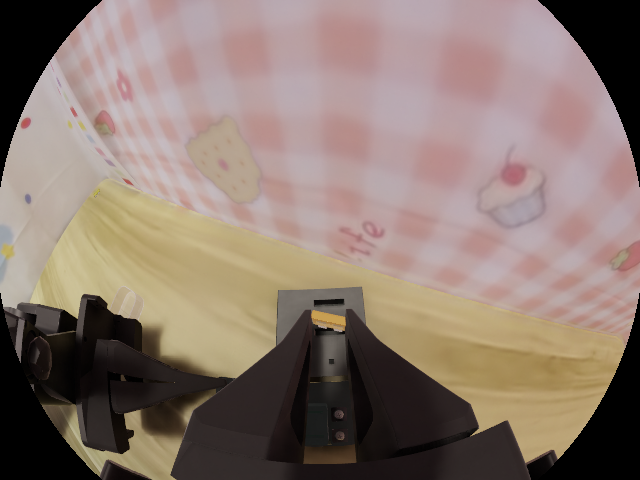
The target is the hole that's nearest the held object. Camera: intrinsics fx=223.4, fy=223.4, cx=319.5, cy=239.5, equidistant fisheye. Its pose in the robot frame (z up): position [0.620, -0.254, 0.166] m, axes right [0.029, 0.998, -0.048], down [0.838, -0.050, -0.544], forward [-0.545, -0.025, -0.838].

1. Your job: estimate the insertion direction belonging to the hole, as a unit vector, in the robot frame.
[0.00, 0.00, -1.00]
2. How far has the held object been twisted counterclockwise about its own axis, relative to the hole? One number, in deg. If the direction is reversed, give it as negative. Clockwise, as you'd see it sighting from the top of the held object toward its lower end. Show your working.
Across its lower end, its midline runs from (318, 326) to (342, 331)
Matched to the hole, that would run from (318, 329) to (342, 328)
So it's rolled about 16° clockwise
Final answer: -16
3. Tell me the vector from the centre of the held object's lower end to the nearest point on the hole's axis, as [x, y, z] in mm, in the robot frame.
[0.4, 0.0, 0.0]
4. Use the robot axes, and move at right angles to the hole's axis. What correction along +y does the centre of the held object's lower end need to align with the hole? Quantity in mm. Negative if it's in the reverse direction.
0.0
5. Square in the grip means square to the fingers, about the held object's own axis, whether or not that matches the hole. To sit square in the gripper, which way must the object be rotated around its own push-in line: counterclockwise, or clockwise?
It must be rotated counterclockwise, by 15 degrees.
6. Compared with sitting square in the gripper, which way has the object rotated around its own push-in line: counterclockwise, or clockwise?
It has rotated clockwise, by 15 degrees.
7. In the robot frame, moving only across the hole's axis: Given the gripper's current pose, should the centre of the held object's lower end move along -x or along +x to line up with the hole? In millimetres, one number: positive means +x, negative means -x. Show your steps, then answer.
Move right ≈ 0.0 mm, along [0.03, 1.00, 0.00]
Move toward the bottom of the picture ≈ 0.4 mm, along [1.00, -0.03, 0.00]
x: 0.0 × 0.03 + 0.4 × 1.0 = 0.4 mm
Final answer: 0.4
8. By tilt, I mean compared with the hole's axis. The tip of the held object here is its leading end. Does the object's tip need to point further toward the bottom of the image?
No
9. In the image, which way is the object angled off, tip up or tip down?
Tip down
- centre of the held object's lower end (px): (330, 329)
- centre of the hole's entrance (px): (330, 331)
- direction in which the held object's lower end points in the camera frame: [0.07, 0.66, 0.75]
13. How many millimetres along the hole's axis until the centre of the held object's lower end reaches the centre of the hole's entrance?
Unclear when looking along the axis: roughly 2 to 16 mm. A side view would help.
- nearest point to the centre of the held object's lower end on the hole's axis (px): (330, 329)
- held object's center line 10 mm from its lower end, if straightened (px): (330, 325)
